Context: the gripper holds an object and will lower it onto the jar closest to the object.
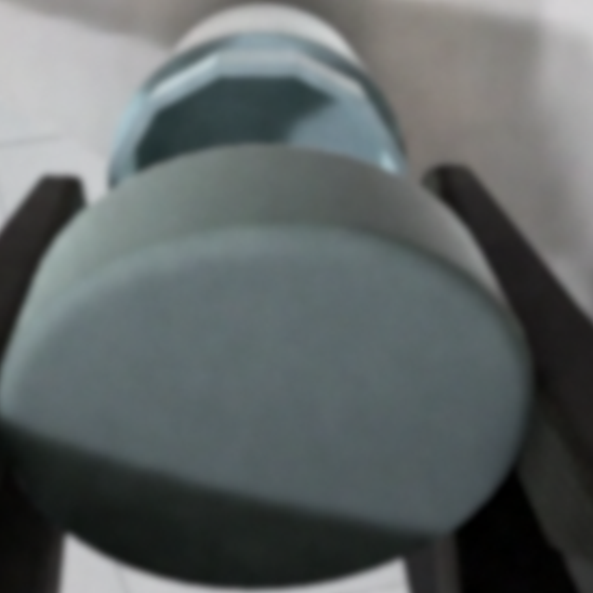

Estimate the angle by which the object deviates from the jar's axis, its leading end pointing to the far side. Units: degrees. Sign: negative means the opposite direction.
-11
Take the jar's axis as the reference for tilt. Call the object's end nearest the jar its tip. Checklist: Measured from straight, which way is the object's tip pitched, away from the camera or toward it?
The tip is pitched 11° toward the camera.
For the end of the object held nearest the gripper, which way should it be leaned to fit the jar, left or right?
left
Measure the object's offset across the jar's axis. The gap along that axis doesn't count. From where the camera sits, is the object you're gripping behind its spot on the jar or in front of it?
Behind
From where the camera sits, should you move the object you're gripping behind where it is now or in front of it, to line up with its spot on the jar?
In front
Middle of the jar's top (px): [256, 207]
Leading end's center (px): [261, 336]
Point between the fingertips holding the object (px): [254, 203]
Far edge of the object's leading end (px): [251, 484]
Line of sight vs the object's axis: 37°
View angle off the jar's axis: 18°
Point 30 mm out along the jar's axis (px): [250, 309]
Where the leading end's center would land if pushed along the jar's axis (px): [263, 250]
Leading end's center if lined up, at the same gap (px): [251, 284]
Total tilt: 11°
